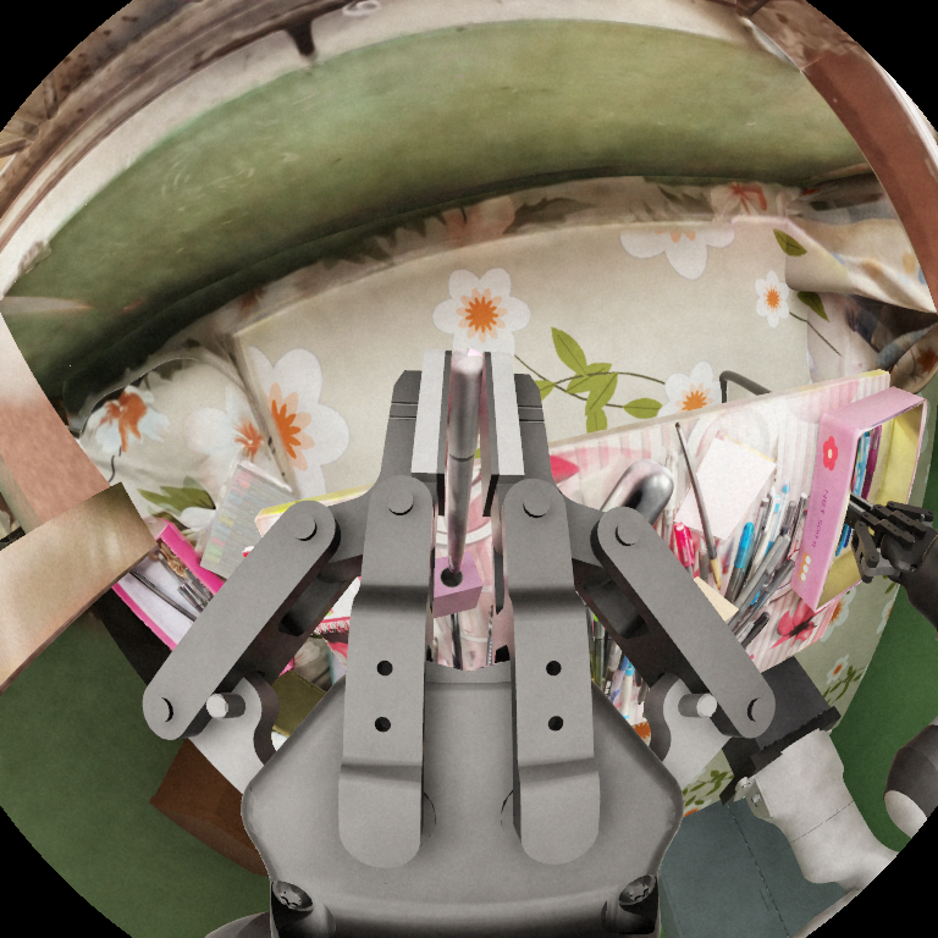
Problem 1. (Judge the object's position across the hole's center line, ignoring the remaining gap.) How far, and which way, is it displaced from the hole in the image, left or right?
1.5 mm right

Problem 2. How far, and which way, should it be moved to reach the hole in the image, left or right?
1.5 mm left

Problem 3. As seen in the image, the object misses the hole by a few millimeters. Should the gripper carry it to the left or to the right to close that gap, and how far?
To the left, 1.5 mm

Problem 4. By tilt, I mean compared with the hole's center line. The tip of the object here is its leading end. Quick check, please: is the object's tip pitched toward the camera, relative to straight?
No
